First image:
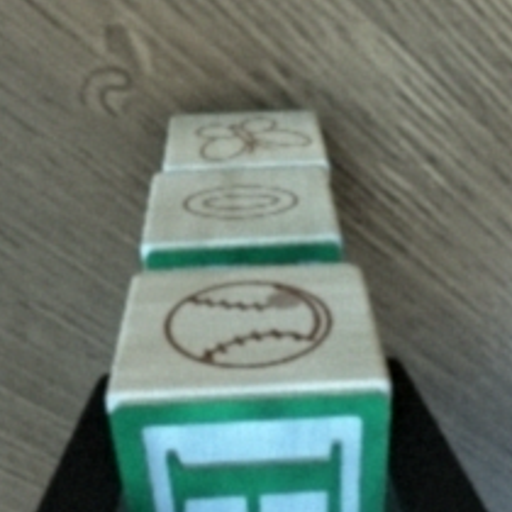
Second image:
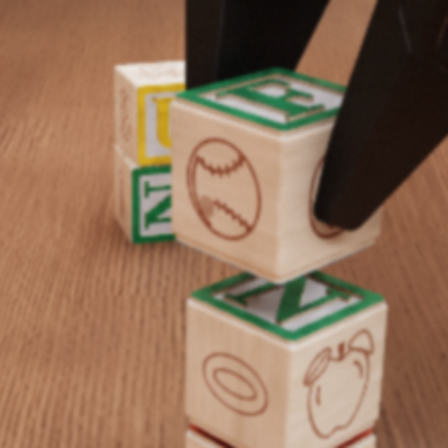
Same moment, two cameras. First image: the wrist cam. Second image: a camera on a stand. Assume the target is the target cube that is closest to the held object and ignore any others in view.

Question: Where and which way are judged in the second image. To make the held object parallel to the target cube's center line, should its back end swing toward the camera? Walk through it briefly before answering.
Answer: Leading end at (275, 241)
20 mm back along its center line: (278, 145)
If it were straight, that would be at (279, 144)
The difference has a component of 0.9 px toward the camera
At about 1.58 px/mm, that's 0.9 / 1.58 = 0.6 mm
Its back end leans asin(0.6 / 20) = 2° that way, so its leading end points away from the camera
Final answer: no
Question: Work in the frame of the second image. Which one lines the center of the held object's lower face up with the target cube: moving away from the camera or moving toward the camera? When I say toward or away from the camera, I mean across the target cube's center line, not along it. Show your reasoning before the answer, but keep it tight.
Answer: The second image: leading end at (275, 241), target cube at (287, 295)
The first image: leading end at (254, 357), target cube at (249, 330)
Let g be the gap along the axis, d the offset away from the second image's camera, and s the offset to the right in the second image
s ≈ -2.8 mm
In the second image it looks 10.6 mm out along the axis: 0.91 g + 0.41 d = 10.6
In the first image it looks 0.5 mm across the axis (right is positive): 0.68 d - 0.73 s = 0.5
Solving: g = 12.7 mm, d = -2.3 mm
Final answer: away
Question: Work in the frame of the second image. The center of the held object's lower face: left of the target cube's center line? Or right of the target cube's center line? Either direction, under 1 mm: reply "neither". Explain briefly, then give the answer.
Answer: Leading end at (275, 241), target cube at (287, 295)
Gap along the axis ≈ 12.7 mm
Pushed straight on, it lands at (273, 299)
Its miss has a component of 14.1 px left
Scale that way ≈ 4.96 px/mm
Offset = 14.1 / 4.96 = 2.8 mm
Final answer: left
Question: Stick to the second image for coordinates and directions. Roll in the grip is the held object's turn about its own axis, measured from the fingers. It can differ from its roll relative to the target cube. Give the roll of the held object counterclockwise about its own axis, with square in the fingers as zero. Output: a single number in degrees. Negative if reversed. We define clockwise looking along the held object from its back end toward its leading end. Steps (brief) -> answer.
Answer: Across its leading end, its midline runs from (224, 220) to (331, 263)
Square in the fingers, that would run from (223, 220) to (332, 263)
So it's rolled about 1° clockwise
Final answer: -1
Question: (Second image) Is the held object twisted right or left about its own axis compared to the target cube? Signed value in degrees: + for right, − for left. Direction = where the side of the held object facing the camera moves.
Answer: -1
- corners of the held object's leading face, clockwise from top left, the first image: (135, 268), (358, 260), (354, 432), (162, 442)
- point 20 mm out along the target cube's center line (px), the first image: (253, 410)
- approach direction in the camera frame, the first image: [-0.12, -0.62, 0.78]
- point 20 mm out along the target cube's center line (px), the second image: (291, 203)
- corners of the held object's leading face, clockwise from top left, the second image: (171, 239), (273, 202), (379, 243), (278, 286)
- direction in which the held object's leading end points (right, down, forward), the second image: [-0.02, 0.91, 0.40]
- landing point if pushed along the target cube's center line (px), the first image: (251, 310)
